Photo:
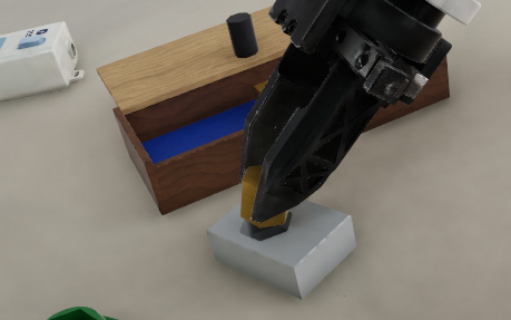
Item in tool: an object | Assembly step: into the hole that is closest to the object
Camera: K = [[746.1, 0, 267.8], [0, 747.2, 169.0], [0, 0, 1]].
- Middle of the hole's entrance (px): (266, 222)
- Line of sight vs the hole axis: 54°
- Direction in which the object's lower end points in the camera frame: [-0.06, 0.84, 0.54]
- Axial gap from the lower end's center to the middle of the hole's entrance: 5 mm
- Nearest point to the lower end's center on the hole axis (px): (263, 214)
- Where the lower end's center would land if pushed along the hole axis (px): (266, 222)

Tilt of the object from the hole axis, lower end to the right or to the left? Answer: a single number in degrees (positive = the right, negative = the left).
-15

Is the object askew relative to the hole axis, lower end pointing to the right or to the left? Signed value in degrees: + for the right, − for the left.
-15
